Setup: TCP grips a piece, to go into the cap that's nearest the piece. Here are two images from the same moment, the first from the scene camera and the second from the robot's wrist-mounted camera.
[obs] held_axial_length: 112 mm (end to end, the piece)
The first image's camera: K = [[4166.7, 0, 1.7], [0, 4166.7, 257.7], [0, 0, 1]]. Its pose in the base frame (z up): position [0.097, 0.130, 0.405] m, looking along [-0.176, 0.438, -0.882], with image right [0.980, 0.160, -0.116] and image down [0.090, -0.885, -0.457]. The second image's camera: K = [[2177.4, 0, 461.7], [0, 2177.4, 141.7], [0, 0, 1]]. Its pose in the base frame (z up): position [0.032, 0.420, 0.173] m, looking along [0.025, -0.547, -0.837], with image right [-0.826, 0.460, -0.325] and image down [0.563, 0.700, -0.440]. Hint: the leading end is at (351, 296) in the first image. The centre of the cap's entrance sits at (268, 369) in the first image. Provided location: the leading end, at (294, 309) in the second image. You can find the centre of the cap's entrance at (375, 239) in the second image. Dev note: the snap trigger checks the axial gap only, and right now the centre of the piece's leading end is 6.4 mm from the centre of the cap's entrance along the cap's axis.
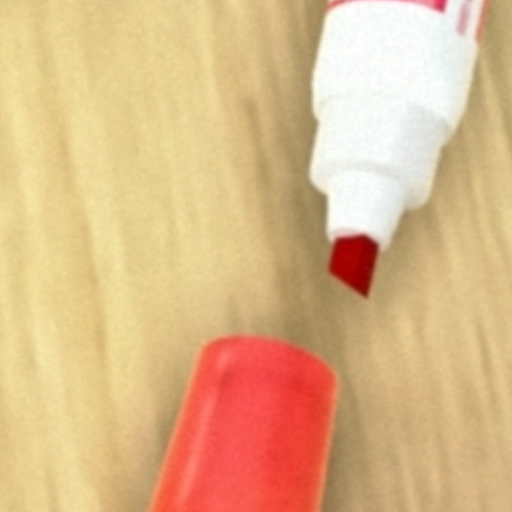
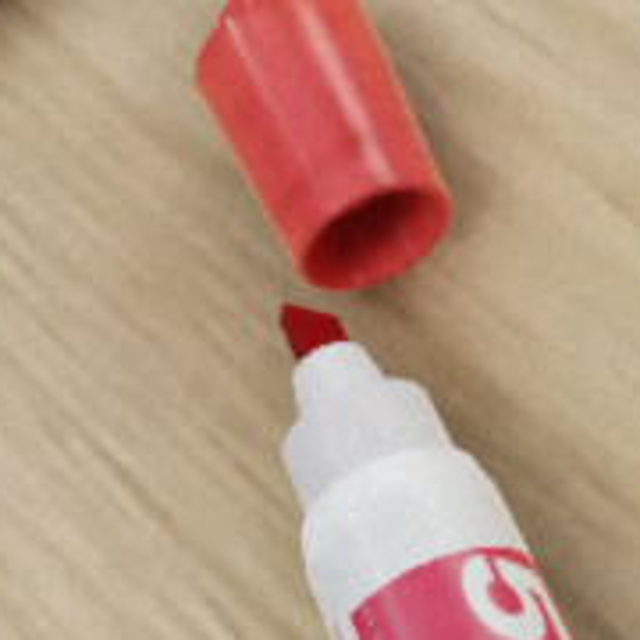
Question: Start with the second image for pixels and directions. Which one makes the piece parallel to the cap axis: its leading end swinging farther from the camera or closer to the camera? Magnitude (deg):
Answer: closer, 3 deg
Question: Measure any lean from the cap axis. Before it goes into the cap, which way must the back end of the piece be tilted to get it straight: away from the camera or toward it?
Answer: The back end must be tilted 3° away from the camera.
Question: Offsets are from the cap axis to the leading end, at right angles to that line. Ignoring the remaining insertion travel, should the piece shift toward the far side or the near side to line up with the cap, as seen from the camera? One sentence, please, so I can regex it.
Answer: It should shift toward the far side.
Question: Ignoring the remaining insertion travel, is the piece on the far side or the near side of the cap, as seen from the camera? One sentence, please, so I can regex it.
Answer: It is on the near side.
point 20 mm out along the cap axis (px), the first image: (306, 203)
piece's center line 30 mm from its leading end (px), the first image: (405, 42)
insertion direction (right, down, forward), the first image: [-0.23, 0.88, -0.42]
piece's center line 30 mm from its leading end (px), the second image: (424, 605)
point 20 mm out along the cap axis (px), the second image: (465, 420)
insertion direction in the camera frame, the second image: [-0.40, -0.74, 0.55]
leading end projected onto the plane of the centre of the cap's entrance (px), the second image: (267, 251)
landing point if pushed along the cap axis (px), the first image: (339, 350)
